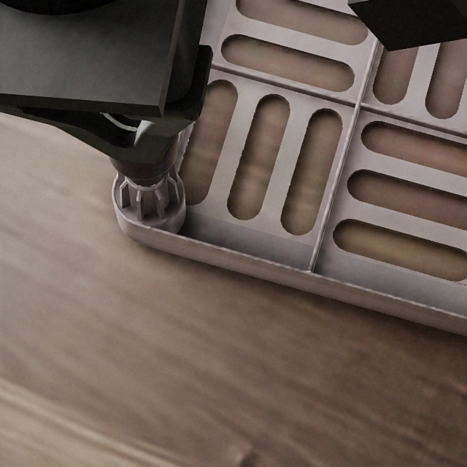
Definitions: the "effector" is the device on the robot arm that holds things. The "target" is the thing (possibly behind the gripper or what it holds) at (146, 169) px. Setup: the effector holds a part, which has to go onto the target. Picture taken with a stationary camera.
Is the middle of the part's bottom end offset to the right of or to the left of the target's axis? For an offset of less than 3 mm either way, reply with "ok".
ok
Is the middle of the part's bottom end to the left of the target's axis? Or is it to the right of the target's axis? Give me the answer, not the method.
left
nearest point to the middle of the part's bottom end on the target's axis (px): (146,168)
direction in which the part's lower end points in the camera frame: [-0.05, 0.40, 0.92]
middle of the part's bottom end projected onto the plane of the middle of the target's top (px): (142,152)
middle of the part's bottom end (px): (142,150)
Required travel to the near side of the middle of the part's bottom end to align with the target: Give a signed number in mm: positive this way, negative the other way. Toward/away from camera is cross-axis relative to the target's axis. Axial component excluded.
6.1
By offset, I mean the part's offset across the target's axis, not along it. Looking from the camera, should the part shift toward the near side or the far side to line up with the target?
Near side
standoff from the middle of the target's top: 1.4 mm
